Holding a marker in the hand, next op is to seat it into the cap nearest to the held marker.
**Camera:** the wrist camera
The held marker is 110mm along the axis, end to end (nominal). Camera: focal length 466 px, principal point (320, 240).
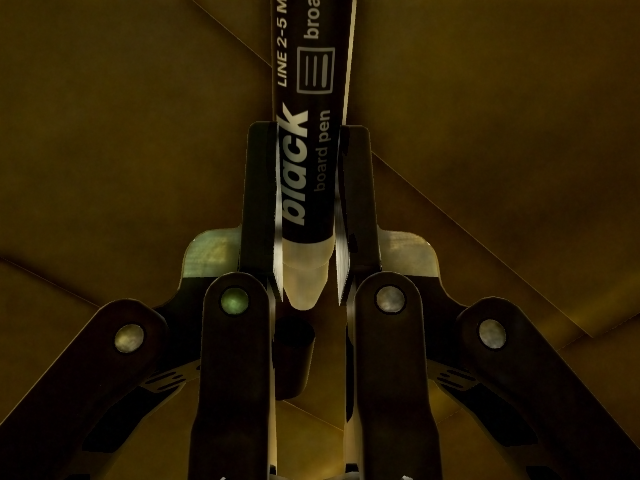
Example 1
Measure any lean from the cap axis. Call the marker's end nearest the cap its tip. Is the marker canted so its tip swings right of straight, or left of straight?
Right
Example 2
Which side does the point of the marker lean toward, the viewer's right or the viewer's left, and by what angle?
The viewer's right, 10°
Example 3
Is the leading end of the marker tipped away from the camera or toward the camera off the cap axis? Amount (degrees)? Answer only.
away, 4°
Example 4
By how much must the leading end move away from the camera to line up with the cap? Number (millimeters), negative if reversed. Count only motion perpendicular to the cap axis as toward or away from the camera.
2
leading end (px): (302, 301)
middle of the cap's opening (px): (293, 331)
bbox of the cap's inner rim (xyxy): [271, 316, 314, 348]
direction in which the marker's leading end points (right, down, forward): [-0.05, 0.82, 0.57]
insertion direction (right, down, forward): [-0.22, 0.82, 0.53]
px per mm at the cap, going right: 3.0
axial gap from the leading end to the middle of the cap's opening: 16 mm
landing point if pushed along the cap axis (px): (293, 337)
